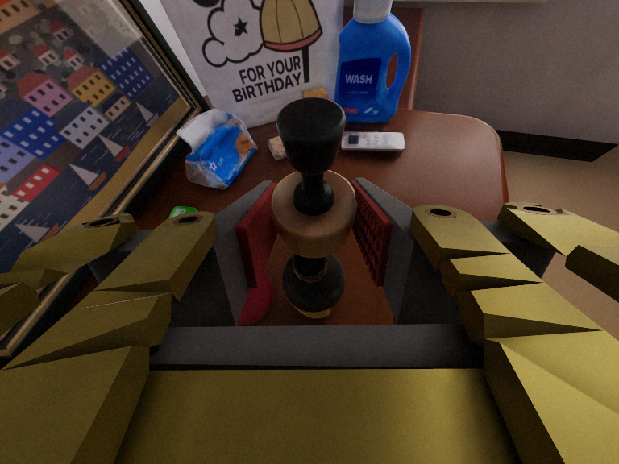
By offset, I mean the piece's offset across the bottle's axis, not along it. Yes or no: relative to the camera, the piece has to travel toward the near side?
No
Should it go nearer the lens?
No
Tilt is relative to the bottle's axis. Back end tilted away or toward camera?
away
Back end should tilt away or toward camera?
toward
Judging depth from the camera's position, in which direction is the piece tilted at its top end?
Away from the camera's position
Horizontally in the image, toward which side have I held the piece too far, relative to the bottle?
The right.
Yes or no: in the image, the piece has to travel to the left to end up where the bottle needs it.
Yes
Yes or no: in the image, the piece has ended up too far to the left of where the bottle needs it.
No
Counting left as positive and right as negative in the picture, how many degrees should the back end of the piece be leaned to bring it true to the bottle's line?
2°
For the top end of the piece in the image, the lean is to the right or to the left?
right
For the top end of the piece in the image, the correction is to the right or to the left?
left
